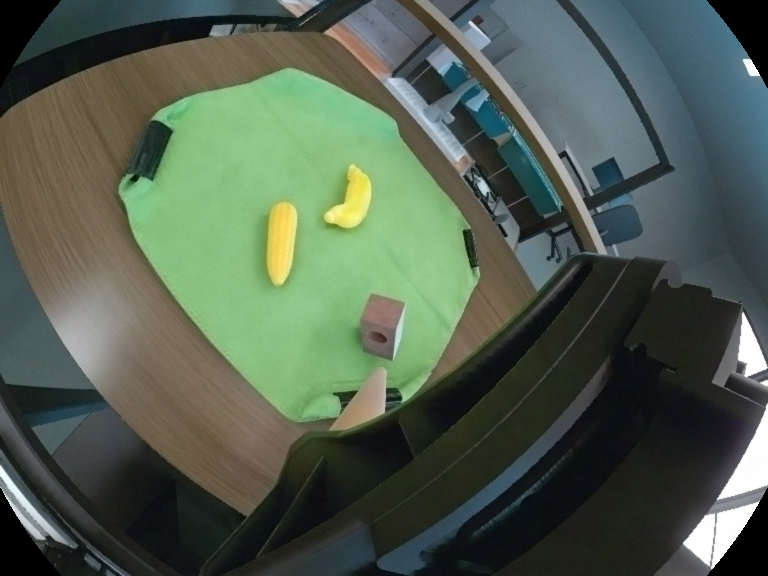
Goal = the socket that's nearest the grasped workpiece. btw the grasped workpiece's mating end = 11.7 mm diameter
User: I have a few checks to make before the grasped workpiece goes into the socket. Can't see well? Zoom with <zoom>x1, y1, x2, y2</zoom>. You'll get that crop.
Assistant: <zoom>300, 290, 490, 480</zoom>
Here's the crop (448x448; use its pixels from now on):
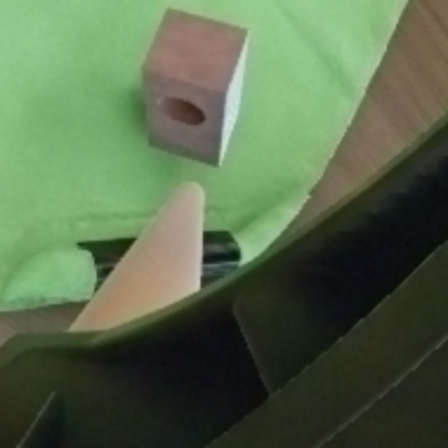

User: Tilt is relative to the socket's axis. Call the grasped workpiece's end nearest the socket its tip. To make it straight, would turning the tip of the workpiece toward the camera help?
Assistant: Yes

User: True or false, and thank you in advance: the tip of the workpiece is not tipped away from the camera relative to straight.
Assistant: False

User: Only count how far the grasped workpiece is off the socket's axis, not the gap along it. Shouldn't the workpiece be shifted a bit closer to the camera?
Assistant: No

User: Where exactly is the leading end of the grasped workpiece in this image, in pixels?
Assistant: [193, 184]

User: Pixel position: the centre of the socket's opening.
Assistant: [181, 111]

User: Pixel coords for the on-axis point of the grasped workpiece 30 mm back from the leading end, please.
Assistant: [151, 295]

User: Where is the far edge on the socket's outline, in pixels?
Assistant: [178, 121]

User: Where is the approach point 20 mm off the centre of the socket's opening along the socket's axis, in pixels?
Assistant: [154, 181]

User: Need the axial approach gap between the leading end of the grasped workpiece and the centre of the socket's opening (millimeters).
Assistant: 21 mm

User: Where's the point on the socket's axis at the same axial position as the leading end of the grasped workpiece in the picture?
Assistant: [152, 186]

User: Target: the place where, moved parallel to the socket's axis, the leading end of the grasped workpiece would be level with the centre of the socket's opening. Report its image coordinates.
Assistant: [221, 105]

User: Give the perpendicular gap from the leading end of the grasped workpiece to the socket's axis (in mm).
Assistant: 13 mm
